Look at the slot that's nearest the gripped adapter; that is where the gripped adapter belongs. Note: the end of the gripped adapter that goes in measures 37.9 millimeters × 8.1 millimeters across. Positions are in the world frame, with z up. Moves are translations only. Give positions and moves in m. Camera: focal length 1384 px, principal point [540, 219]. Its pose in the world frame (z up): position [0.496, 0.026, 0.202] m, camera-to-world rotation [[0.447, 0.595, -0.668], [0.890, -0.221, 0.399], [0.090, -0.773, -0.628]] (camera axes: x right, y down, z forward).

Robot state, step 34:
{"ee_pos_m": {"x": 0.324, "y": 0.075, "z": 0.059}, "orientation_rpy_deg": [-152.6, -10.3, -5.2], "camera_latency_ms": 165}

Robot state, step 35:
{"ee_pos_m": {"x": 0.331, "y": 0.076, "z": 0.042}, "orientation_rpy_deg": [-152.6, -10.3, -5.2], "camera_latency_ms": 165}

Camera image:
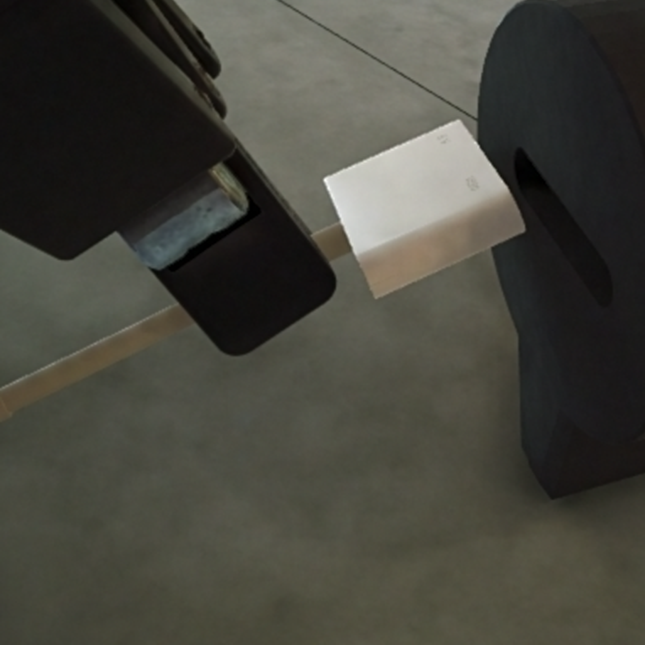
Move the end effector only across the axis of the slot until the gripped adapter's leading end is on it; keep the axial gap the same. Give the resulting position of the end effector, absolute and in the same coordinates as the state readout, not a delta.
{"x": 0.345, "y": 0.075, "z": 0.040}
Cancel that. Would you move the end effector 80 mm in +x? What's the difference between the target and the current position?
{"x": 0.080, "y": 0.000, "z": 0.000}
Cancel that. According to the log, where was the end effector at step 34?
{"x": 0.324, "y": 0.075, "z": 0.059}
